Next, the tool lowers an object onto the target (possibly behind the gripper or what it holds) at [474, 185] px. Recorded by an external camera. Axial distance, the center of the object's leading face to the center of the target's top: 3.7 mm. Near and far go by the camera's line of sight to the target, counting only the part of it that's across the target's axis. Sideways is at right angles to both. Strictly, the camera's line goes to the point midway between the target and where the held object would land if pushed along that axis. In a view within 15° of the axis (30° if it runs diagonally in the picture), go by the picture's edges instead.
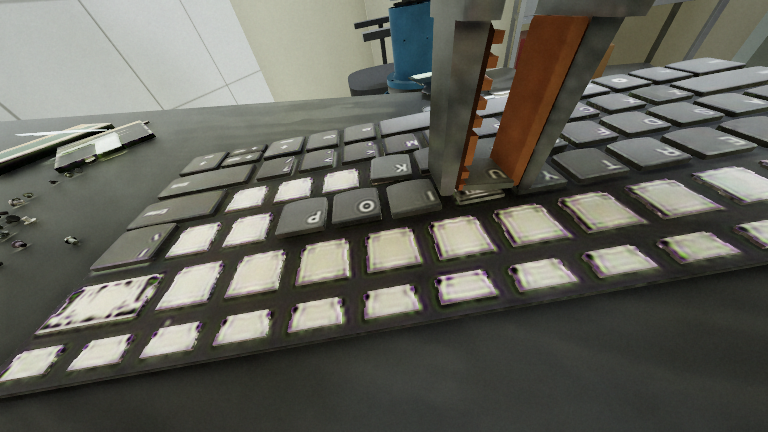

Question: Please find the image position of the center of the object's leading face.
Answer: (477, 175)

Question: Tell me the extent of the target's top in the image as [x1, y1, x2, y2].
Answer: [446, 170, 505, 202]

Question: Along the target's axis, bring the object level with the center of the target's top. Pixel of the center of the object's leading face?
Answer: (476, 185)

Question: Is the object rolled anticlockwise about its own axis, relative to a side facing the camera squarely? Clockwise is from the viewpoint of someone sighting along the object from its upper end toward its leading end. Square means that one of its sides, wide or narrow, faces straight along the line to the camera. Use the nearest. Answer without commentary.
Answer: Yes

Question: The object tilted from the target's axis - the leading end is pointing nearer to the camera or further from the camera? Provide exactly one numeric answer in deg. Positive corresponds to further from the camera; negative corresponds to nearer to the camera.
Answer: -5

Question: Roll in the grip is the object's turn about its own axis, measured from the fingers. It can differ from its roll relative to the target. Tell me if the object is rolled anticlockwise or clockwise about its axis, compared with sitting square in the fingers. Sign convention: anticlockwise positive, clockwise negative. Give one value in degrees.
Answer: -1

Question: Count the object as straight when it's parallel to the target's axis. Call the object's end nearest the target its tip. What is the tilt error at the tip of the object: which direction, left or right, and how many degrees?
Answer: Left, 6°
